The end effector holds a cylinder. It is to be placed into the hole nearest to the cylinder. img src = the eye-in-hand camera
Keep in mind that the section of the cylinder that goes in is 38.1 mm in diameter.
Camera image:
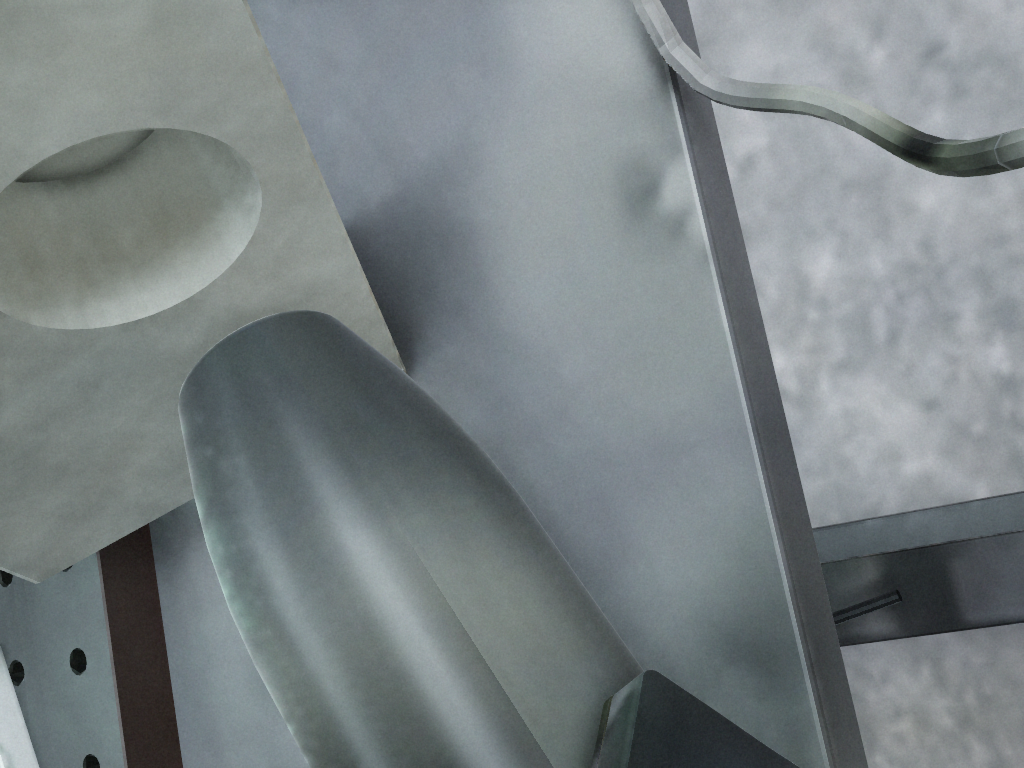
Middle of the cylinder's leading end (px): (259, 365)
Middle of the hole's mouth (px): (126, 237)
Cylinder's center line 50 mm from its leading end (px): (449, 670)
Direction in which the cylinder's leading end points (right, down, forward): [-0.55, -0.75, 0.36]
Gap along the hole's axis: 20 mm
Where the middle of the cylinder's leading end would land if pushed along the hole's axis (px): (203, 257)
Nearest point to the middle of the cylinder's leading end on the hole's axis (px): (183, 354)
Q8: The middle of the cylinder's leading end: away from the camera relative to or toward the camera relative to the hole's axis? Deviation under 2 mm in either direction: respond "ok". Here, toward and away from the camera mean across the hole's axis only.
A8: Away
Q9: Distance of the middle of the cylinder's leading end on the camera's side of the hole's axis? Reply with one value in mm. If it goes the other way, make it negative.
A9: -11
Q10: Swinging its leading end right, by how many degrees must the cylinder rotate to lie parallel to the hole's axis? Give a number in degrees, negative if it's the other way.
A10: 3.7
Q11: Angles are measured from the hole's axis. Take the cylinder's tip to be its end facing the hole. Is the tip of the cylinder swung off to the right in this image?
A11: No.
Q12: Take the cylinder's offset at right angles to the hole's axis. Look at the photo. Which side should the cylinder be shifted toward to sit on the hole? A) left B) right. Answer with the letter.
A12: A
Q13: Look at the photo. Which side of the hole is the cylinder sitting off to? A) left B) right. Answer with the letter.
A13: B
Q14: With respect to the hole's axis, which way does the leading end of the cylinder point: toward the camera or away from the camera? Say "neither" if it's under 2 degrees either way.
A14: neither
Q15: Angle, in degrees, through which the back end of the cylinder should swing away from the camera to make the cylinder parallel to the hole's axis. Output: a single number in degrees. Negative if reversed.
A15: 1.1
